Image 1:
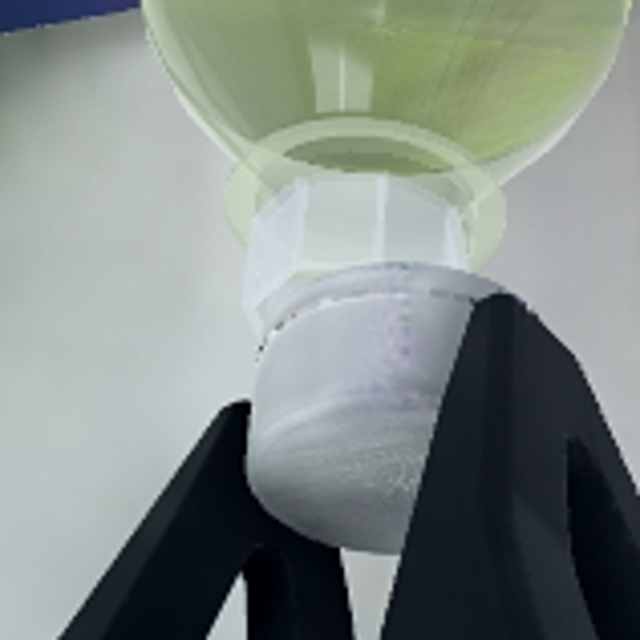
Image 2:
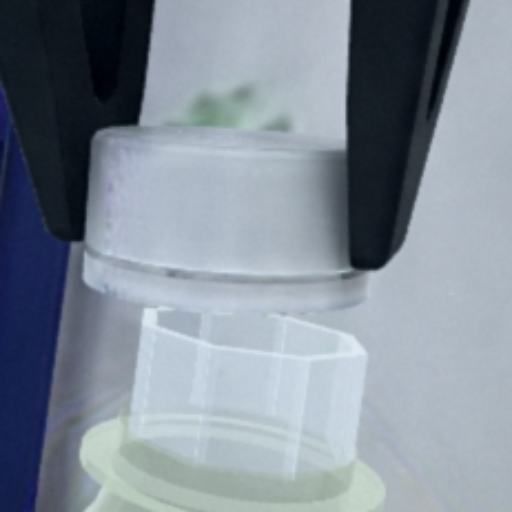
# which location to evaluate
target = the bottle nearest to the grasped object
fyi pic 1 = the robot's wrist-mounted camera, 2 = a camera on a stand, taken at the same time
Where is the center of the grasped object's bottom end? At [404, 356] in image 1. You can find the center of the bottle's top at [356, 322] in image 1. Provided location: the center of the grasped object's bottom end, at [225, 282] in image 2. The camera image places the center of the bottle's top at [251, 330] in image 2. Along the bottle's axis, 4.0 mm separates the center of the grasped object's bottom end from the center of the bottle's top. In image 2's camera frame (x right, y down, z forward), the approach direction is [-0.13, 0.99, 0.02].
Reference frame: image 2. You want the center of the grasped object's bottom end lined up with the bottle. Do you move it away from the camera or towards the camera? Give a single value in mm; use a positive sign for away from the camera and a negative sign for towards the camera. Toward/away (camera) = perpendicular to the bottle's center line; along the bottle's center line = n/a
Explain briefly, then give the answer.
Image 2: leading end at [225, 282], bottle at [251, 330]
Image 1: leading end at [404, 356], bottle at [356, 322]
Let g be the gap along the axis, d the offset away from image 2's camera, and s the offset to the right in image 2
s ≈ -3.3 mm
In image 2 it looks 4.7 mm out along the axis: 0.98 g + 0.18 d = 4.7
In image 1 it looks 5.3 mm across the axis (right is positive): 0.8 d - 0.6 s = 5.3
Solving: g = 4.0 mm, d = 4.2 mm
Answer: -4.2
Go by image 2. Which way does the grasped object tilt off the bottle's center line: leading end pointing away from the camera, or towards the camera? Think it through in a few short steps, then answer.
If it were straight, the grasped object would be seen about 82° from end-on
It's seen about 79° from end-on
Its tail end leans 82 - 79 = 3° towards the camera, so its leading end points away from the camera
Answer: Away
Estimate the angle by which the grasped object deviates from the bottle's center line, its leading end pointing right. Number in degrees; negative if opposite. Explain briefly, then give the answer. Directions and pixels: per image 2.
Leading end at [225, 282]
10 mm back along its center line: [231, 190]
If it were straight, that would be at [238, 191]
The difference has a component of 6.9 px left
At about 9.26 px/mm, that's 6.9 / 9.26 = 0.7 mm
Its tail end leans asin(0.7 / 10) = 4° that way, so its leading end points right
Answer: 4
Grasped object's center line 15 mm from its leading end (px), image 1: [400, 479]
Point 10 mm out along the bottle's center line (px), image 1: [351, 403]
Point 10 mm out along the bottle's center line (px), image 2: [263, 235]
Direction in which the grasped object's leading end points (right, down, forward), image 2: [-0.06, 1.00, 0.07]
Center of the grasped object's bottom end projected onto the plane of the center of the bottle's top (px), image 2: [220, 318]
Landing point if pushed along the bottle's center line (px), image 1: [406, 324]
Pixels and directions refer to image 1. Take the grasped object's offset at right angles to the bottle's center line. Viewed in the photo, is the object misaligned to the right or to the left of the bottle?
Right
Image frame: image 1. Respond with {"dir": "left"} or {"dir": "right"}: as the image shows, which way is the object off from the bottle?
{"dir": "right"}
